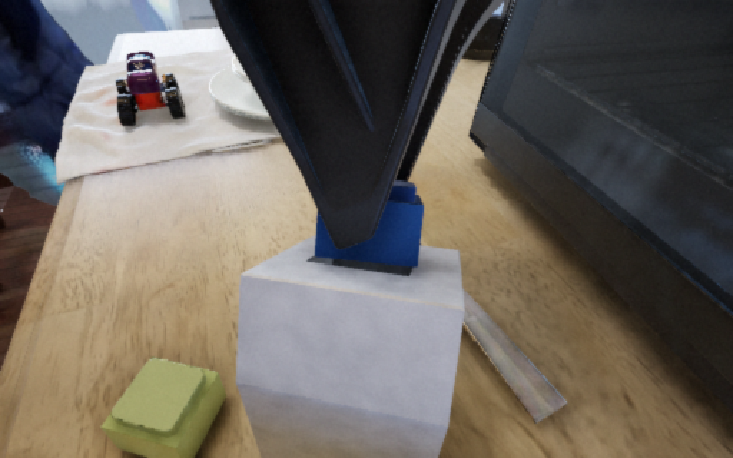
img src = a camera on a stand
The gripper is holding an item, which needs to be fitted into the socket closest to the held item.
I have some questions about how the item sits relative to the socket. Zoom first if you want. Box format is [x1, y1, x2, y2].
[270, 150, 470, 350]
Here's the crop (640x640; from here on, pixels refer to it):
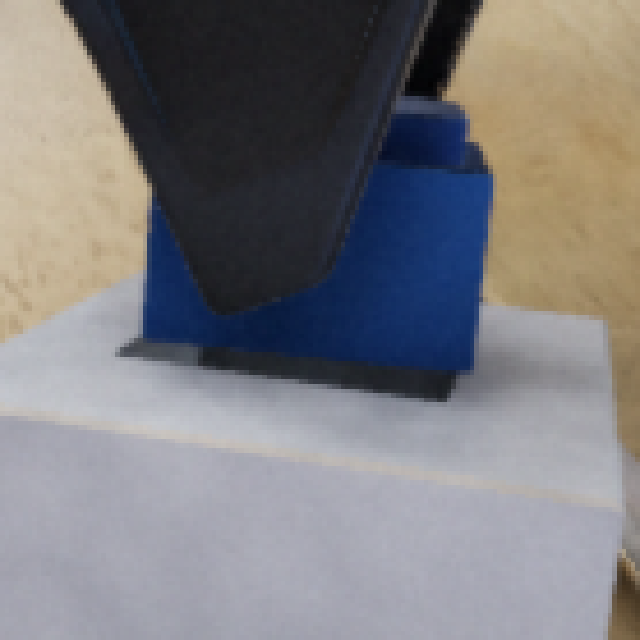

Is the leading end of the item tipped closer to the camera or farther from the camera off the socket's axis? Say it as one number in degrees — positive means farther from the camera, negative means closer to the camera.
0.2

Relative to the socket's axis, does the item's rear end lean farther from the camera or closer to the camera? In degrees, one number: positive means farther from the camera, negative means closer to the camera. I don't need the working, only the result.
-0.2

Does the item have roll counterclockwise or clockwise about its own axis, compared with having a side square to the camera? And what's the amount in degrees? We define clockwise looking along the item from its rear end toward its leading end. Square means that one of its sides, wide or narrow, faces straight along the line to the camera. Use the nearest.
Clockwise, 3.0°

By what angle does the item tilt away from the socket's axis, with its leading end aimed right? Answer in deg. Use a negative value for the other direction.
0.5

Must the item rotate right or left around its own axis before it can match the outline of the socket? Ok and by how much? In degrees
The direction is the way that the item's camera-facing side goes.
Left, 7.0°

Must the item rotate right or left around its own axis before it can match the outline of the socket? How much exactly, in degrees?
Left, 7.0°

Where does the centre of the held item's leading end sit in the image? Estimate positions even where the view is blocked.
(317, 320)

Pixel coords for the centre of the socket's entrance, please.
(309, 340)

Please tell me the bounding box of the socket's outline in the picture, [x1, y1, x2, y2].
[112, 292, 474, 403]

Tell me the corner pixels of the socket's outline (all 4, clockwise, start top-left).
(112, 354), (204, 292), (474, 329), (447, 403)

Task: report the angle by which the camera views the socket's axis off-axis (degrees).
76.0°

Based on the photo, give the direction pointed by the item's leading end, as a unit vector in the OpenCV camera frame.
[-0.08, 0.98, 0.18]

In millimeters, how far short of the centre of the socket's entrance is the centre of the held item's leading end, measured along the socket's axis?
2 mm

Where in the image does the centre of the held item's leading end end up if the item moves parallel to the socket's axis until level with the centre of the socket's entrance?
(315, 340)

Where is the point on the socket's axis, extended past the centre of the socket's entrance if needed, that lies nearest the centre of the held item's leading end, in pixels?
(311, 320)
